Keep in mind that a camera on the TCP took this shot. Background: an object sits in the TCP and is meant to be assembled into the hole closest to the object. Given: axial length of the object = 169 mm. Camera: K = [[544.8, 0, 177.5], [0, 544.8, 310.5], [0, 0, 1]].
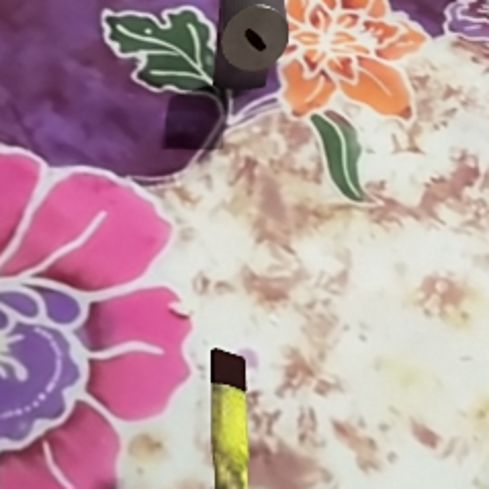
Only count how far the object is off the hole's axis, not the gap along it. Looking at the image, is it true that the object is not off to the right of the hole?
Yes
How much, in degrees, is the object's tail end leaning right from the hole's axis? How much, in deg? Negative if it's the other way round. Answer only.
0
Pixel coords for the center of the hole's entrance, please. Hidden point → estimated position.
(255, 40)
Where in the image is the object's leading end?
(227, 353)
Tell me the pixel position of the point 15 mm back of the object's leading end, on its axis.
(229, 408)
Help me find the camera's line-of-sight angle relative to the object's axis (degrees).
61
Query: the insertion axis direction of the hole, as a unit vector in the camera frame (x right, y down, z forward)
[0.02, -0.84, 0.55]
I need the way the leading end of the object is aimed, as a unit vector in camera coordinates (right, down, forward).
[0.03, -0.83, 0.55]
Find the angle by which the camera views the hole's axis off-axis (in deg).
31
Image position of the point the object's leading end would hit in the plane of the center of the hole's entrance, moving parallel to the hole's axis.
(218, 40)
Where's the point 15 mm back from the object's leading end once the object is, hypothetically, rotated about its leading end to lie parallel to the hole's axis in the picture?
(229, 409)
